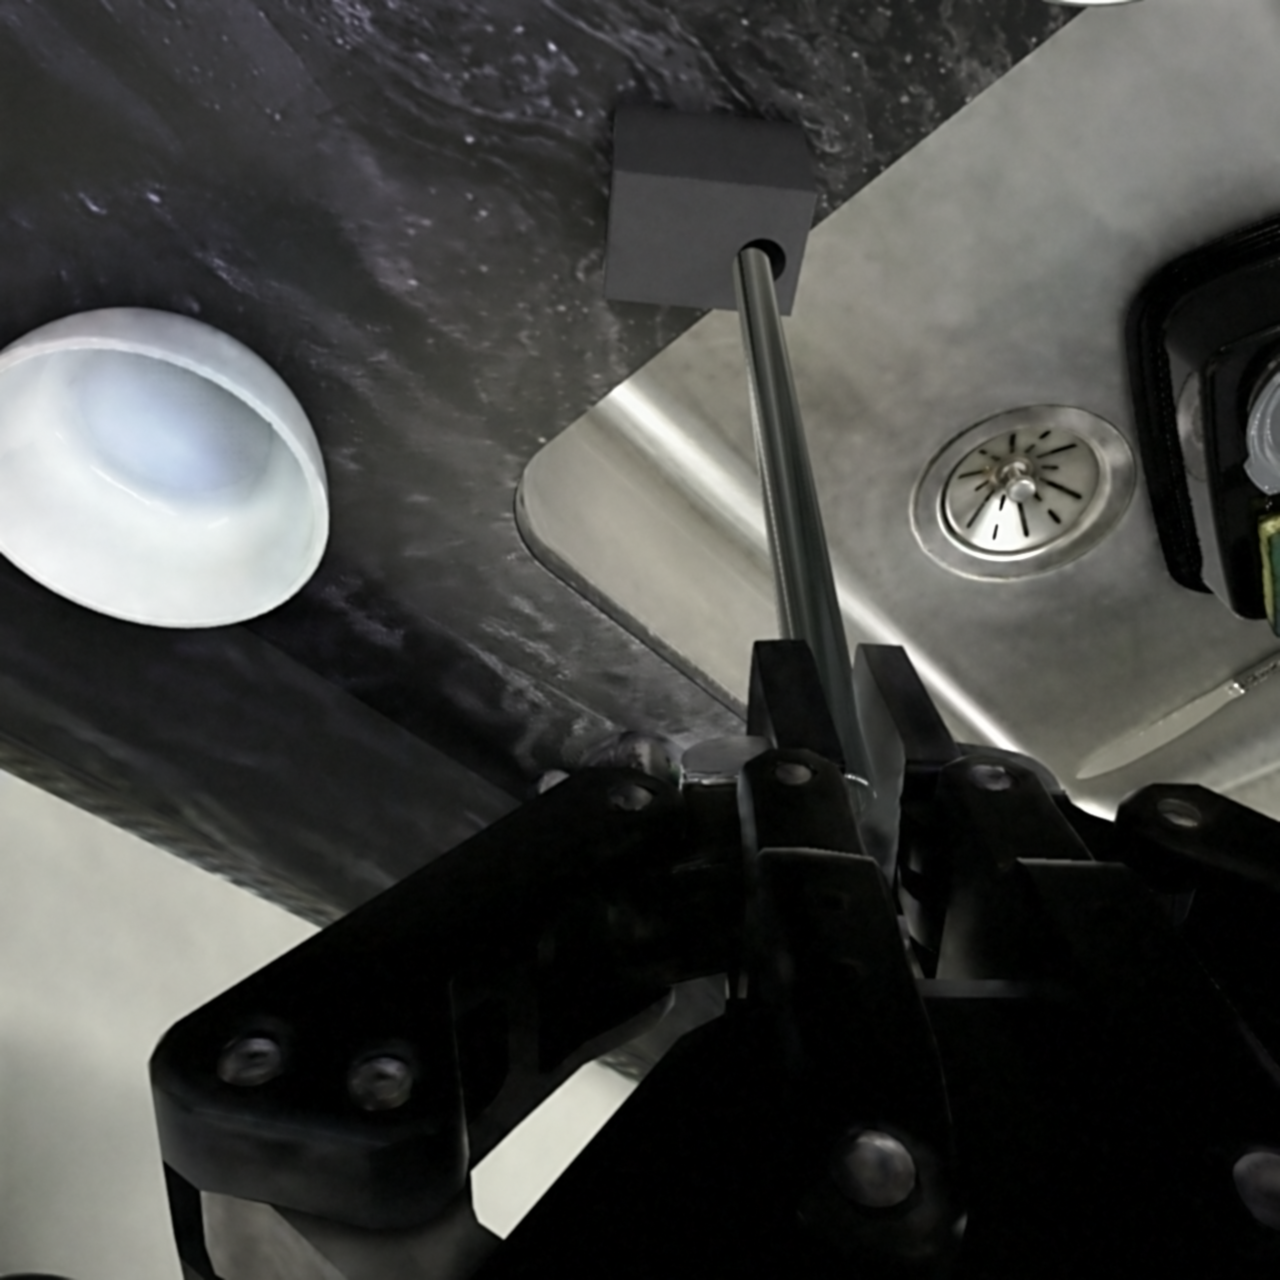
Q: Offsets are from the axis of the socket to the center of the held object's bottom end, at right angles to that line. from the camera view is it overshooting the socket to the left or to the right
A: to the left

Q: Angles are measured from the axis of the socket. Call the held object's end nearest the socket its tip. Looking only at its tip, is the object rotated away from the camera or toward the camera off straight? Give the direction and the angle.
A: Away from the camera, 8°

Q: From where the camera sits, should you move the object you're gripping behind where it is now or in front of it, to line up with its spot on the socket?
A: Behind
